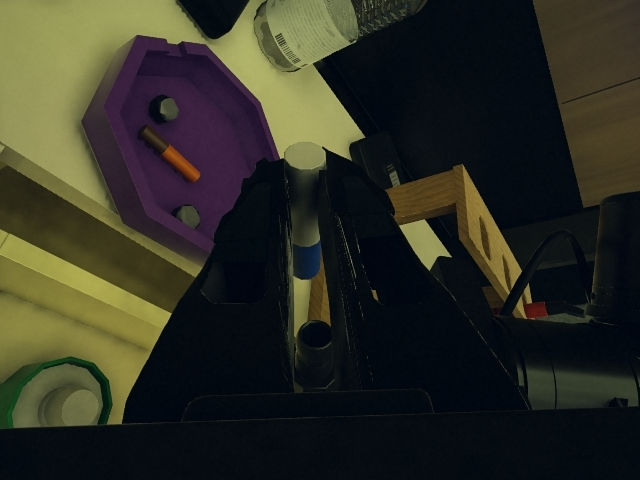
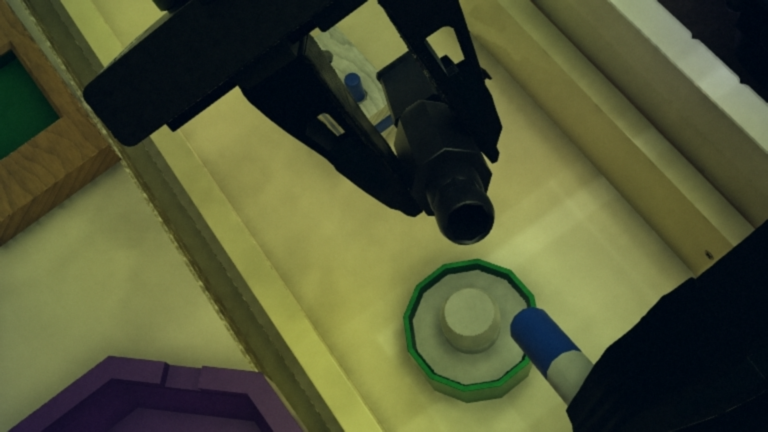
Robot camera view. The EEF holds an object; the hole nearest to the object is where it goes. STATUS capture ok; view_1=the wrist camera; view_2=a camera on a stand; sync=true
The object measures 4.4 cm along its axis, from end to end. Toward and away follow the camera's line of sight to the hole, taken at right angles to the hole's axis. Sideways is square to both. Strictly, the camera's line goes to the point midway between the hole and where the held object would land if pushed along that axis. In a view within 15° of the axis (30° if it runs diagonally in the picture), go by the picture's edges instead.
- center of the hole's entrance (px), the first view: [316, 334]
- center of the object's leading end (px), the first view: [304, 268]
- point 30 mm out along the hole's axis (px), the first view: [319, 275]
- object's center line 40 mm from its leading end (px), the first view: [305, 168]
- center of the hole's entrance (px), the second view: [468, 223]
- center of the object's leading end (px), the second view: [527, 323]
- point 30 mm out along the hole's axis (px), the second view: [501, 300]
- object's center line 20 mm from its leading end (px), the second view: [575, 379]
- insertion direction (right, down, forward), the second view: [-0.15, -0.53, 0.84]
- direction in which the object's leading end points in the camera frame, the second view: [-0.32, -0.43, 0.85]
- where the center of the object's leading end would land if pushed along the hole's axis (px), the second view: [485, 232]
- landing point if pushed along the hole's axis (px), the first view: [302, 338]

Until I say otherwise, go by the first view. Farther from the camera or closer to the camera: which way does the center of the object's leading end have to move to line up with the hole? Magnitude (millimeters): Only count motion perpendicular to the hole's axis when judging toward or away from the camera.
farther, 2 mm

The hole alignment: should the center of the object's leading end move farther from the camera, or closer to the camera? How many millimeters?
farther, 2 mm

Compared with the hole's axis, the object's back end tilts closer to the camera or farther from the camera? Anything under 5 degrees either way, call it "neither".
closer

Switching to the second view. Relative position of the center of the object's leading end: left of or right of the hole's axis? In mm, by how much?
right, 3 mm

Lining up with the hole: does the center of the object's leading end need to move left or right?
left

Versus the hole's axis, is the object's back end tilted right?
yes
